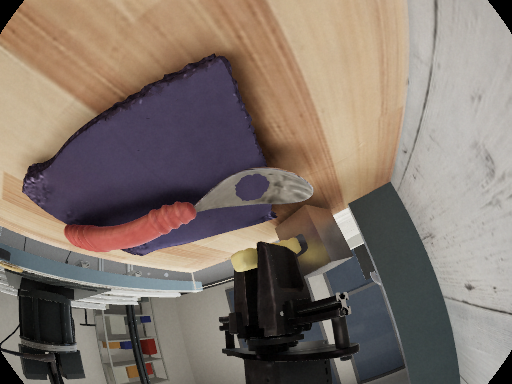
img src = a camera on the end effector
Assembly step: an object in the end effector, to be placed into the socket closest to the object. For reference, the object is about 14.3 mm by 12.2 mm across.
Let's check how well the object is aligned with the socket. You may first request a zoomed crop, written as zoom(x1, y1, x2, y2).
zoom(220, 190, 320, 290)
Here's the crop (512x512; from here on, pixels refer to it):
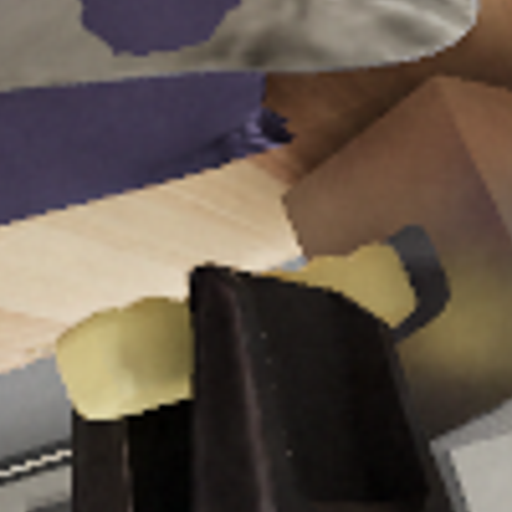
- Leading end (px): (378, 292)
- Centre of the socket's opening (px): (398, 287)
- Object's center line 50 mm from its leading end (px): (115, 359)
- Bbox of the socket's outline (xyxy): [348, 224, 449, 347]
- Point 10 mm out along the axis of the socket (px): (355, 289)
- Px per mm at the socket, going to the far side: 5.5
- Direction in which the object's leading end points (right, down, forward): [0.72, 0.04, 0.69]
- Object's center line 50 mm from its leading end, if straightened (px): (107, 299)
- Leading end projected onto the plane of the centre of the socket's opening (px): (385, 291)
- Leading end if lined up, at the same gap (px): (391, 287)
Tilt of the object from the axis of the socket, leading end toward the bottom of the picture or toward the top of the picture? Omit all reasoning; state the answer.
Up
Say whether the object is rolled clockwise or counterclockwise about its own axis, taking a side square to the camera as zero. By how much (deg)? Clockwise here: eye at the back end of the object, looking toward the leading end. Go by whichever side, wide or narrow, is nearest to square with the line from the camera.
Counterclockwise, 13°
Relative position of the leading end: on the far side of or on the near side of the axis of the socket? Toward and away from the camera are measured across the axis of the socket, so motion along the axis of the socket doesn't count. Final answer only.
Far side
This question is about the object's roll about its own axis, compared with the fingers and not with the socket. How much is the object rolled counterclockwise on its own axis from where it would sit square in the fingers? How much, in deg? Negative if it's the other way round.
4
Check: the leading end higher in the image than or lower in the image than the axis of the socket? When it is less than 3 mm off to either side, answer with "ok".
ok
